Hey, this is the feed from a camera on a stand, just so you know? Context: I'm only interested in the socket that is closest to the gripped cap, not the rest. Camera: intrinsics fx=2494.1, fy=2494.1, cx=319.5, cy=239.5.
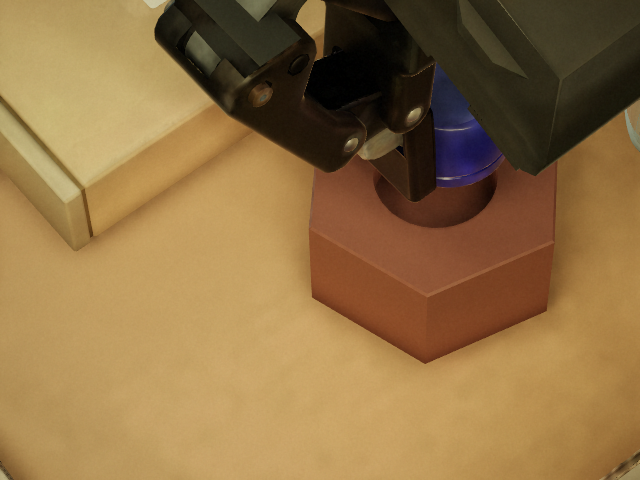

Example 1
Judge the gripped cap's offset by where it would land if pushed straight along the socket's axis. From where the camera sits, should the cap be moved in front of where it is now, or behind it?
behind

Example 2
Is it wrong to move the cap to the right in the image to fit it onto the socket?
Yes

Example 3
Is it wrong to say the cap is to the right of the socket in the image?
No

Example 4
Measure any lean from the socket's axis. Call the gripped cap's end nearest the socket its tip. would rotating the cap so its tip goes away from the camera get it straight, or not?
yes

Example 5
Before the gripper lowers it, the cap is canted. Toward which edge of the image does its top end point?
Left

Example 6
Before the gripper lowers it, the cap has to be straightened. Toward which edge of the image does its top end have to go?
Right

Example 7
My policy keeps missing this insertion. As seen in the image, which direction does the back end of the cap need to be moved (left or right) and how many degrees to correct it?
Right, 4 degrees
